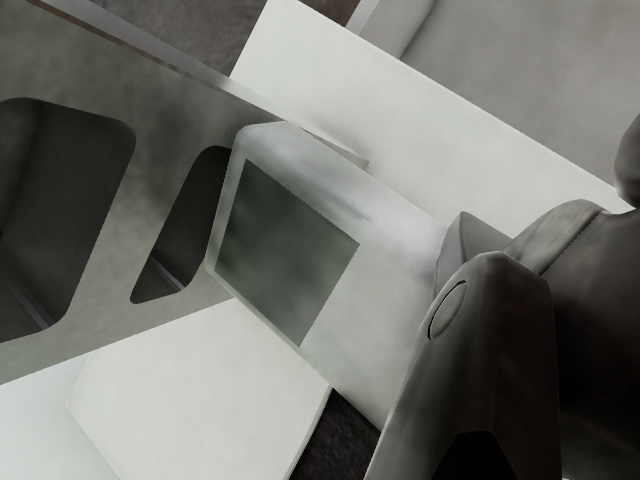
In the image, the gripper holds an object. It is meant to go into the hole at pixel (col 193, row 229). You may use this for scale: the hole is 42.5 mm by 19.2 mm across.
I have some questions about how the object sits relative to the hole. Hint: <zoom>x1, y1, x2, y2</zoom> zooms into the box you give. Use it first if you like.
<zoom>20, 0, 410, 390</zoom>
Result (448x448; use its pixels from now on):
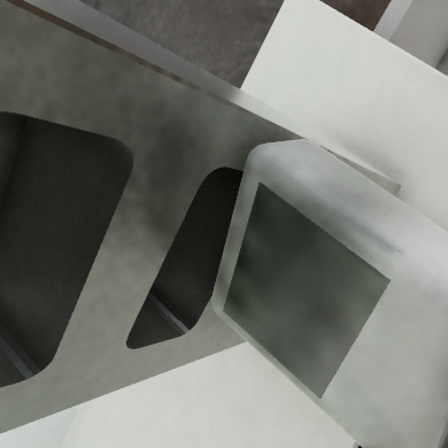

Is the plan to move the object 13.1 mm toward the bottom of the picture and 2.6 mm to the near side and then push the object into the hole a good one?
No. Twist the object 19 deg clockwise, as seen from its rear end. Then make that move, and push it straight in.
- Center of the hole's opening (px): (199, 263)
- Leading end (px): (251, 224)
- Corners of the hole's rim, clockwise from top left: (210, 162), (274, 179), (191, 333), (119, 353)
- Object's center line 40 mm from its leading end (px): (401, 345)
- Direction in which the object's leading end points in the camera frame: [-0.76, -0.59, 0.27]
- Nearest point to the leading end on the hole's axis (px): (204, 268)
